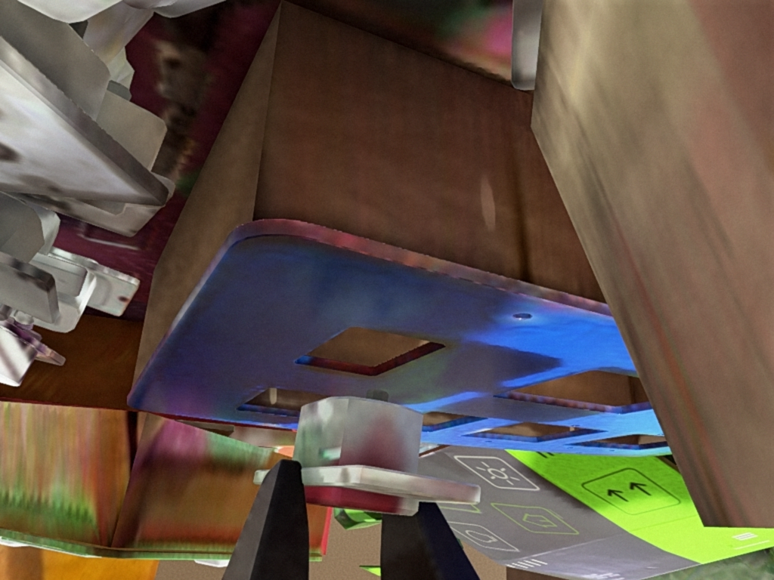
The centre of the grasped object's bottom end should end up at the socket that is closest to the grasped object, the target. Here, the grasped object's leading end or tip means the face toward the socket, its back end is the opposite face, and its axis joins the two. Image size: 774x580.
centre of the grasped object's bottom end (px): (362, 395)
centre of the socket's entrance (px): (364, 353)
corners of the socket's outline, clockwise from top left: (292, 362), (352, 325), (448, 344), (373, 375)
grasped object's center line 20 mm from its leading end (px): (348, 498)
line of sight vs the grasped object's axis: 79°
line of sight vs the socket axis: 75°
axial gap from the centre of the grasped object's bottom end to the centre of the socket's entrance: 8.3 mm
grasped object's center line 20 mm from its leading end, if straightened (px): (355, 499)
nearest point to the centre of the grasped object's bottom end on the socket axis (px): (361, 394)
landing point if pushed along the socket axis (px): (364, 356)
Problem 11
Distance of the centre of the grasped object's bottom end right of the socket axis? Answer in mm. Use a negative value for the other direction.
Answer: 0.1
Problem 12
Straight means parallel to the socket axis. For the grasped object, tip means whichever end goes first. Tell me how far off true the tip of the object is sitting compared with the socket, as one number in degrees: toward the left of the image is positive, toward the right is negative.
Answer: -4°
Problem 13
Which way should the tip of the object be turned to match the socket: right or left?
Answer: Left
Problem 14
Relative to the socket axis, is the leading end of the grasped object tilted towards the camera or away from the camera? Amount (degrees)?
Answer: 0°
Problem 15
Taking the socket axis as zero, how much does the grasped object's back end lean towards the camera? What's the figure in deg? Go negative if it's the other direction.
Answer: 0
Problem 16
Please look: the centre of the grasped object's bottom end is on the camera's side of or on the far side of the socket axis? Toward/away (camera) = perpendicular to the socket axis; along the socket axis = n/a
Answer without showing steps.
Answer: far side
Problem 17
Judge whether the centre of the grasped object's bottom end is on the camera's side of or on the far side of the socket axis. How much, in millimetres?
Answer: far side, 1.7 mm
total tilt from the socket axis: 4°
